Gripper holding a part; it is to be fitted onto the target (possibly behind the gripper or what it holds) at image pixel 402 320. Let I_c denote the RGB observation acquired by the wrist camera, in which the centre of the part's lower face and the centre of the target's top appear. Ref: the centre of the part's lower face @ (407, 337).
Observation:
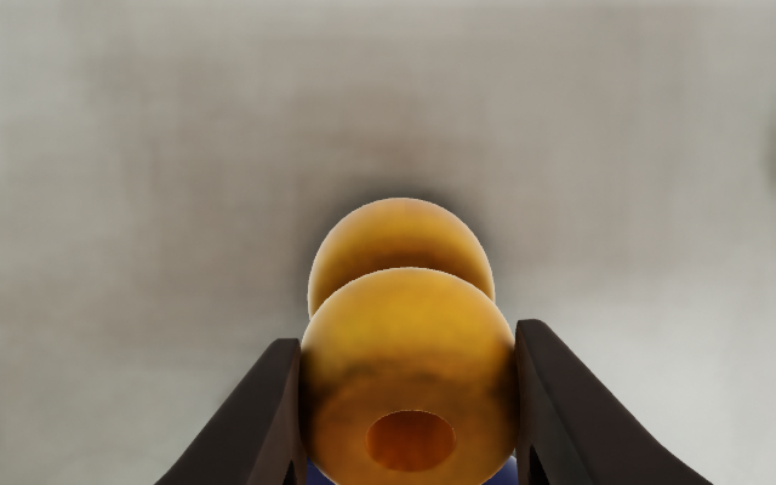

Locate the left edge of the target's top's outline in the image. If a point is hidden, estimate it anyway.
(315, 324)
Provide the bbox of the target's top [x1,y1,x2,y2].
[316, 241, 487, 394]
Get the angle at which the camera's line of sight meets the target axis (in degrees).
27 degrees
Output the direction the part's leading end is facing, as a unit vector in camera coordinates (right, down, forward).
[-0.01, -0.59, 0.81]
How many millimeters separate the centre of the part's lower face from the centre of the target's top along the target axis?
10.5 mm
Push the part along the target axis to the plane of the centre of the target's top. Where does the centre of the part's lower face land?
(405, 303)
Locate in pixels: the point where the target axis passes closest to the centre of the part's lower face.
(403, 355)
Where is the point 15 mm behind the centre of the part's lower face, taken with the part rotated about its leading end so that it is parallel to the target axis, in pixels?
(409, 396)
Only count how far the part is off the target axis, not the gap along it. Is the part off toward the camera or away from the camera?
toward the camera
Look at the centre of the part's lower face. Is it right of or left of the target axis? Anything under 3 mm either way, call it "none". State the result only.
none
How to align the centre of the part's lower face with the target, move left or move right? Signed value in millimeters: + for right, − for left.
-0.6
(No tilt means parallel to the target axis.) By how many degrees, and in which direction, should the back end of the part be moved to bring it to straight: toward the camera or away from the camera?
14°, toward the camera
